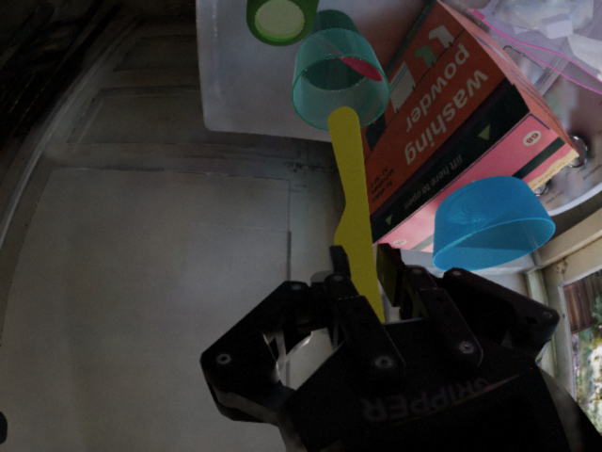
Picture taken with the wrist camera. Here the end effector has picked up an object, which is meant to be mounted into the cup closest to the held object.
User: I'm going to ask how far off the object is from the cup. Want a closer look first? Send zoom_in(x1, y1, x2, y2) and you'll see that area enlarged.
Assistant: zoom_in(260, 0, 430, 170)
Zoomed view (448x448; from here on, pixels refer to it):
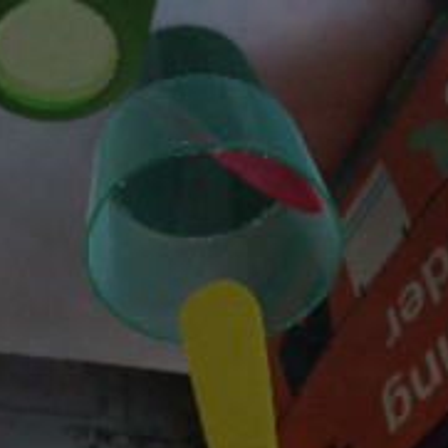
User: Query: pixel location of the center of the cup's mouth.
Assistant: (214, 255)
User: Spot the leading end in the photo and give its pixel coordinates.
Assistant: (219, 282)
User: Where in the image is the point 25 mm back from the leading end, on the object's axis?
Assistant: (228, 337)
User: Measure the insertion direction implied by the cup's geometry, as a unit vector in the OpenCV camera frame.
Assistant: [0.00, -0.89, 0.46]
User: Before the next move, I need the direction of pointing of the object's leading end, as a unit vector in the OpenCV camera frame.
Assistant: [-0.02, -0.91, 0.41]
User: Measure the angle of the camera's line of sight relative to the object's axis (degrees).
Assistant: 43°
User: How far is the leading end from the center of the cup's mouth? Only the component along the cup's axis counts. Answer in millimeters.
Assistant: 14 mm
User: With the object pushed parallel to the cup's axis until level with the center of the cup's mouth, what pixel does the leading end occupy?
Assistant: (215, 255)
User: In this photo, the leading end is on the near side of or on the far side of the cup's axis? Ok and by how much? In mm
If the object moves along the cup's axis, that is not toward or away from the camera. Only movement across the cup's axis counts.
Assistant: 0 mm
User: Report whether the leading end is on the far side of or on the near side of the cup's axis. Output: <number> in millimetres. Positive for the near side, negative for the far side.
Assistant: 0
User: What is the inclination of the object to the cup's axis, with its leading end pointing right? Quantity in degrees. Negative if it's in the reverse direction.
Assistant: 0
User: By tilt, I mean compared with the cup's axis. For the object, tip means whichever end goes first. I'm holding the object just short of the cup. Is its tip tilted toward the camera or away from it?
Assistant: Toward the camera.
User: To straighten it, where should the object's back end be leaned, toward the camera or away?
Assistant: It should be leaned toward the camera.
